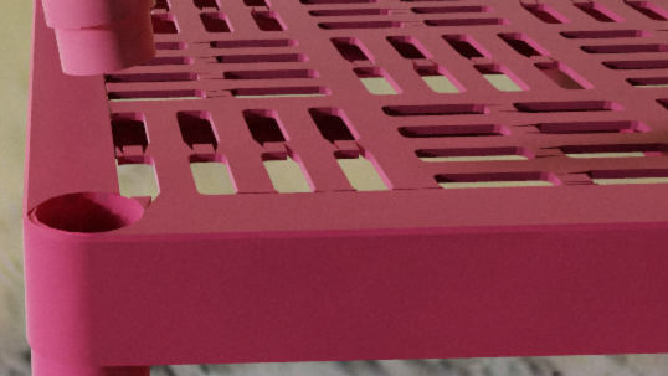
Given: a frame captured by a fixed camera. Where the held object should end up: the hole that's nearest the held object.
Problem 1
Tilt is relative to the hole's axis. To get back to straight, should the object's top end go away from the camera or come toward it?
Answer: Toward
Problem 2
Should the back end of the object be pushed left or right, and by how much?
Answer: Right, 9.5°
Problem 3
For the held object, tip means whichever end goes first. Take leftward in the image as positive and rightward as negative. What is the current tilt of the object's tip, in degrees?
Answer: -9.5°
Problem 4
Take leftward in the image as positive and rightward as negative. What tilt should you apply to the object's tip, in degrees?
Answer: 9.5°
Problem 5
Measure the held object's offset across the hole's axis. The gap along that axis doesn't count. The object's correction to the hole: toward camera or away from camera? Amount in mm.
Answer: Toward camera, 5.0 mm.
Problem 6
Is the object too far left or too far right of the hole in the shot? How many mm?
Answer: Right, 4.1 mm
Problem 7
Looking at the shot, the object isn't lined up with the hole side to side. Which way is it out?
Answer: Right
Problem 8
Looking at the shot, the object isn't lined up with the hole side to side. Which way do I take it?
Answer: Left
